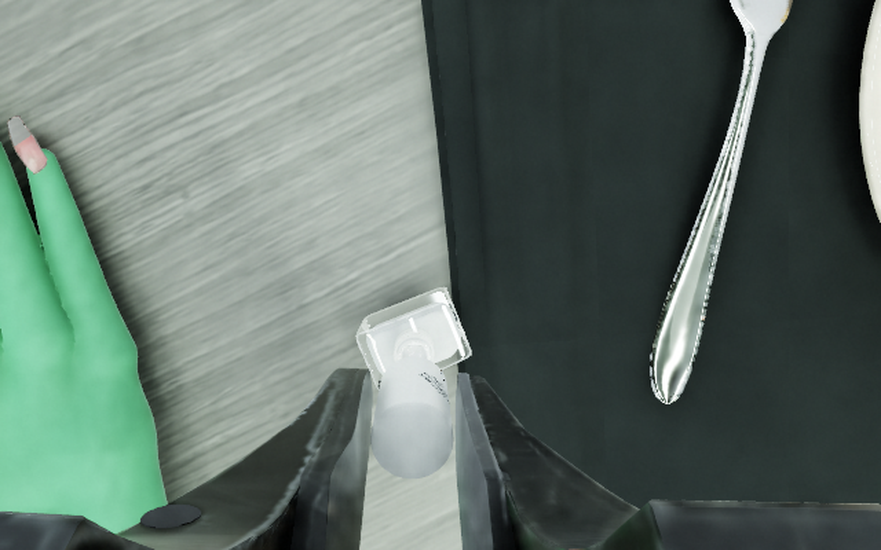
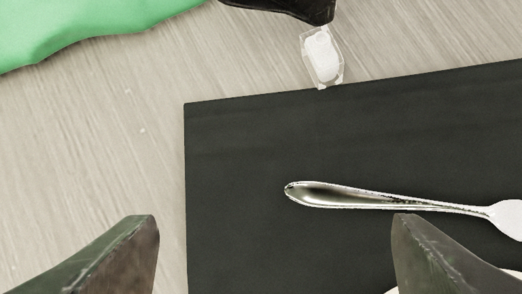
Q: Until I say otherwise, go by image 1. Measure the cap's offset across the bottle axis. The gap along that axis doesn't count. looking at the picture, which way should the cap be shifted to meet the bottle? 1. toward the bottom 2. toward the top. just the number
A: 1
